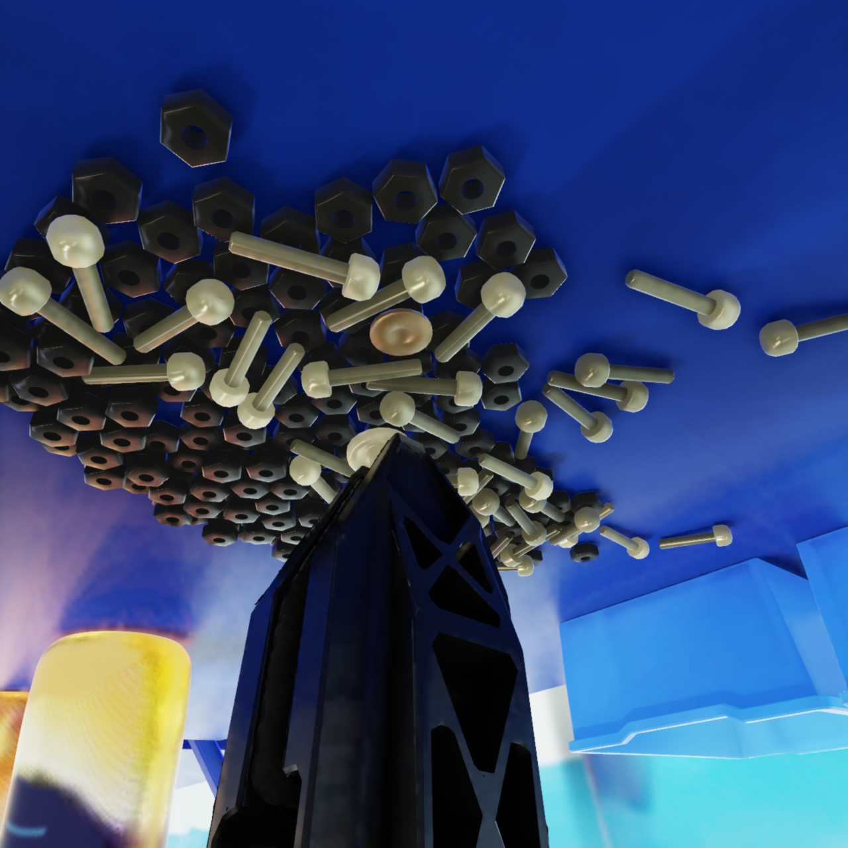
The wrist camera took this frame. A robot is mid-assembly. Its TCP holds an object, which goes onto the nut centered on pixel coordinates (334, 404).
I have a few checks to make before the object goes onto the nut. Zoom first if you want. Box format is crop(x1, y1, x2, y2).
crop(270, 260, 520, 510)
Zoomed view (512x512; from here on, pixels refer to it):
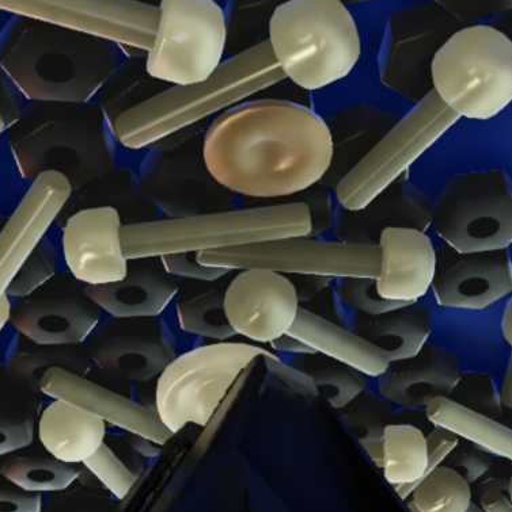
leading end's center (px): (223, 387)
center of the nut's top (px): (131, 295)
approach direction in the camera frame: [-0.06, -0.82, 0.56]
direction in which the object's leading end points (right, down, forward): [-0.14, -0.73, 0.67]
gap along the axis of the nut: 10.3 mm
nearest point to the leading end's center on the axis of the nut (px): (128, 390)
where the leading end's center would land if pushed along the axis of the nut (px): (221, 293)
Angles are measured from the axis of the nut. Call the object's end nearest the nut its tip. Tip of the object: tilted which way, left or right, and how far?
4° to the left
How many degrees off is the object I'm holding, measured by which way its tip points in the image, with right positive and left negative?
-4°
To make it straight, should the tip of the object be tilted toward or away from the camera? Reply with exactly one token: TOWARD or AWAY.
TOWARD
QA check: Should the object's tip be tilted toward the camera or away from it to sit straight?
The tip should be tilted 8° toward the camera.
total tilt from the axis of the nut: 9°
